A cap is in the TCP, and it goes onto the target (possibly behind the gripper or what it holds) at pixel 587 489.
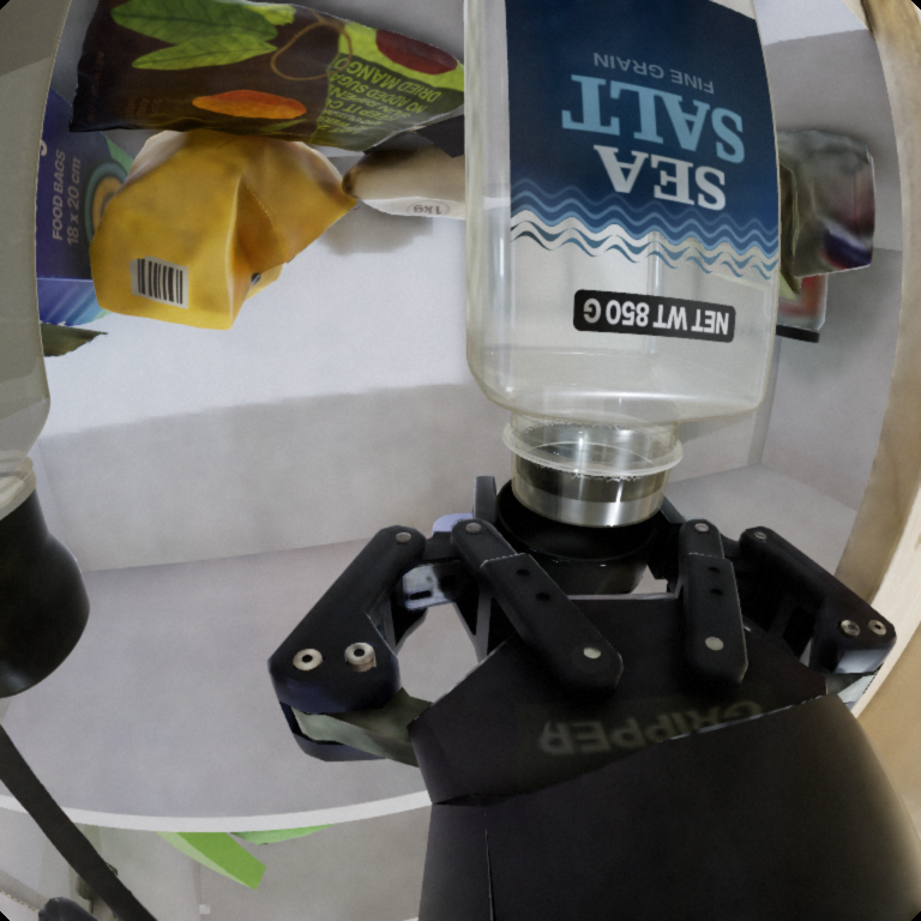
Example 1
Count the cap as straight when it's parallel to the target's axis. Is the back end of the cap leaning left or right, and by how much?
Left, 2°

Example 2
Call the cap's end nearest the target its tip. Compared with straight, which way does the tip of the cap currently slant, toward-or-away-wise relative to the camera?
Toward the camera

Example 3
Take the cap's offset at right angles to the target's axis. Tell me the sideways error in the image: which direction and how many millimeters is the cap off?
Left, 2.5 mm

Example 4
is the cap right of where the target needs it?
no
